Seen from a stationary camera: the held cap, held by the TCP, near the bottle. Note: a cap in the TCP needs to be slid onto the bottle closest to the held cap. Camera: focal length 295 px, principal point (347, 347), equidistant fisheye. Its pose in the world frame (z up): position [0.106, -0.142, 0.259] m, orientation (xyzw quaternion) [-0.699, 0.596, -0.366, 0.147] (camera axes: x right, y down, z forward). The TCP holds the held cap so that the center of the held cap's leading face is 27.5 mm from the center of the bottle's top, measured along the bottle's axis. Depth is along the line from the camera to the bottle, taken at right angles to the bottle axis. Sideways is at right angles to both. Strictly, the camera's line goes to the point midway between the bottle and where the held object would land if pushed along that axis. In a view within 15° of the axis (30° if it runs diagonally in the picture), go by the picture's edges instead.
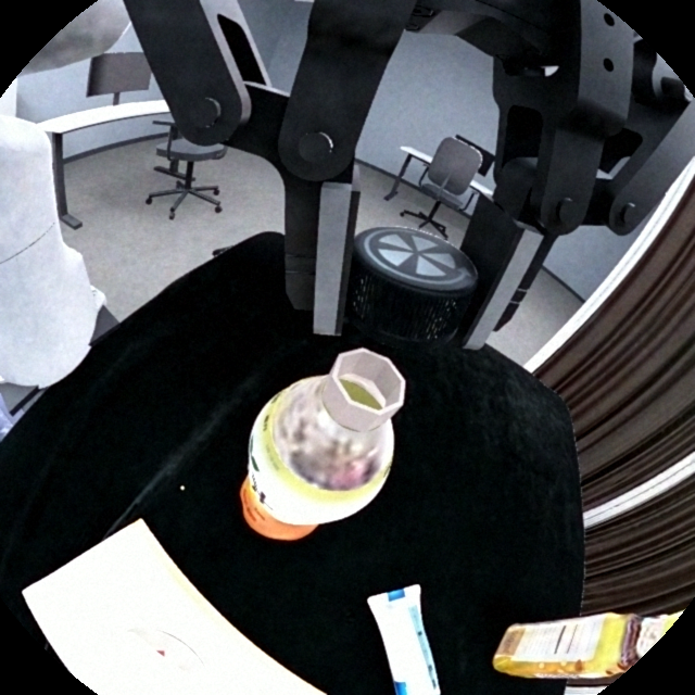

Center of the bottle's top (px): (370, 379)
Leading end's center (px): (400, 305)
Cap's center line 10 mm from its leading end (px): (410, 274)
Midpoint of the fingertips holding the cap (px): (402, 300)
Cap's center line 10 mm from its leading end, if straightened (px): (418, 276)
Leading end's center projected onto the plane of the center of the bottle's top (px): (362, 368)
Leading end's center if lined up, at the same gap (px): (412, 317)
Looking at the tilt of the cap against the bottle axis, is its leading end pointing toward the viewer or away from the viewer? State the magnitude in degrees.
6° away
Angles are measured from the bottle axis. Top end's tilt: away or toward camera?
toward
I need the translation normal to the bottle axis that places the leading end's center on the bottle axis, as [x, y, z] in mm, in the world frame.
[-3.6, -2.9, 0.0]
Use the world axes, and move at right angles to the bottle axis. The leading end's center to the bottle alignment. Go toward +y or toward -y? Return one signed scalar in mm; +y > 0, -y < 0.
-2.9
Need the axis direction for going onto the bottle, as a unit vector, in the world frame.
[0.00, 0.00, -1.00]
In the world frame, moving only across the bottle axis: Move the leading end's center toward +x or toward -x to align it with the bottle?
-x
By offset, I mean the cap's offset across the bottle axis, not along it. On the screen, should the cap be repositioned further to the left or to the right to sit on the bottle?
It should be repositioned further to the right.
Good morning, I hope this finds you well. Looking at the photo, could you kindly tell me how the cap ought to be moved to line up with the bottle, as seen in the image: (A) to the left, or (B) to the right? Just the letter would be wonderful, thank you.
B
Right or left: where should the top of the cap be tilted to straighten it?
right
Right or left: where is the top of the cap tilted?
left
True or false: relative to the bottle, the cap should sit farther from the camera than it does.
False
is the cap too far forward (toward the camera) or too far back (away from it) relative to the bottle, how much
too far back, 1.9 mm
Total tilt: 12°
